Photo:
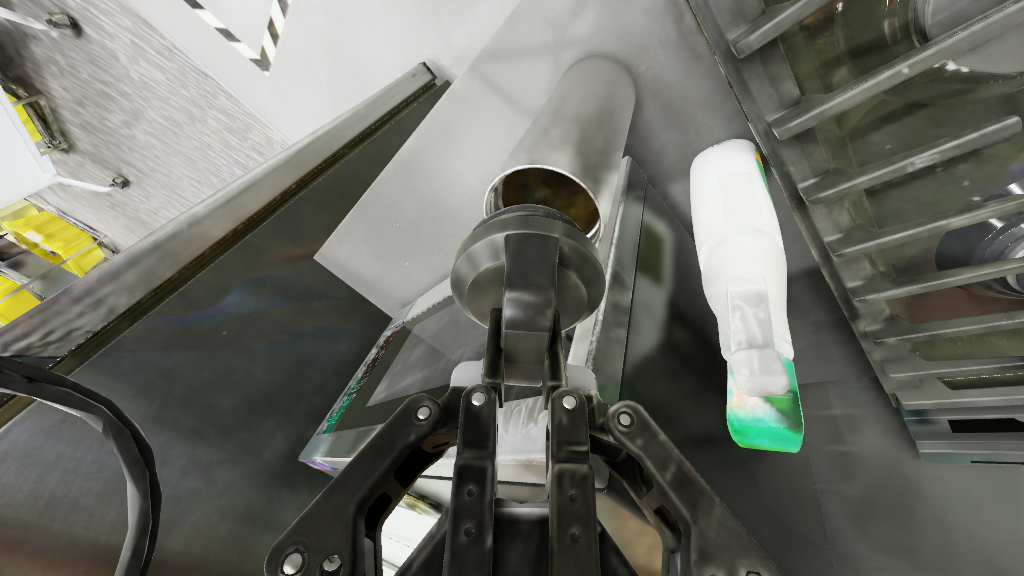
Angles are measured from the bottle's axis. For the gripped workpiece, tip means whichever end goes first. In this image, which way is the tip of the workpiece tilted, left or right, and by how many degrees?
Left, 14 degrees
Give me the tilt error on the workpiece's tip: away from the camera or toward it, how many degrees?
Away from the camera, 4°
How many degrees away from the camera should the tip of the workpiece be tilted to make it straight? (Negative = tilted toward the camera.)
-4°
